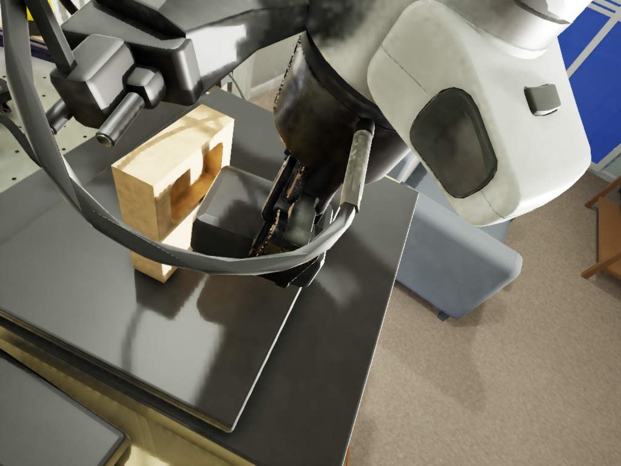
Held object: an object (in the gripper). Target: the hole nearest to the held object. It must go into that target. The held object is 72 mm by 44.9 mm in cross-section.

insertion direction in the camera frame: [-0.90, -0.43, 0.06]
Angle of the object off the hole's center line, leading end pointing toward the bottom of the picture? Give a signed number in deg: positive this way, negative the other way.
6
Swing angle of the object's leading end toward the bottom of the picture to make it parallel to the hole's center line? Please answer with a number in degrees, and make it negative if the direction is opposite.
-6
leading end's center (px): [205, 204]
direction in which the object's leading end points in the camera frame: [-0.93, -0.34, -0.14]
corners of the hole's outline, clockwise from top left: [169, 185], [223, 138], [220, 179], [172, 227]
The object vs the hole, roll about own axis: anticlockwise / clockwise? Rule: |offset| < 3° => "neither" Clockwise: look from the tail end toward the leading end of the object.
neither
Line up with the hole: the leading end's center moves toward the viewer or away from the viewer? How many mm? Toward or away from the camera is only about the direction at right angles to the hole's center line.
away, 2.0 mm
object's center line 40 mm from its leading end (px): [251, 221]
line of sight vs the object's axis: 80°
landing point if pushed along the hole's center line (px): [190, 197]
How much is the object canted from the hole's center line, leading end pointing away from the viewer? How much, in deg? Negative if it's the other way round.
-11
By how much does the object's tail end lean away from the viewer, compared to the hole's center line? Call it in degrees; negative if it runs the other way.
11
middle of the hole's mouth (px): [198, 181]
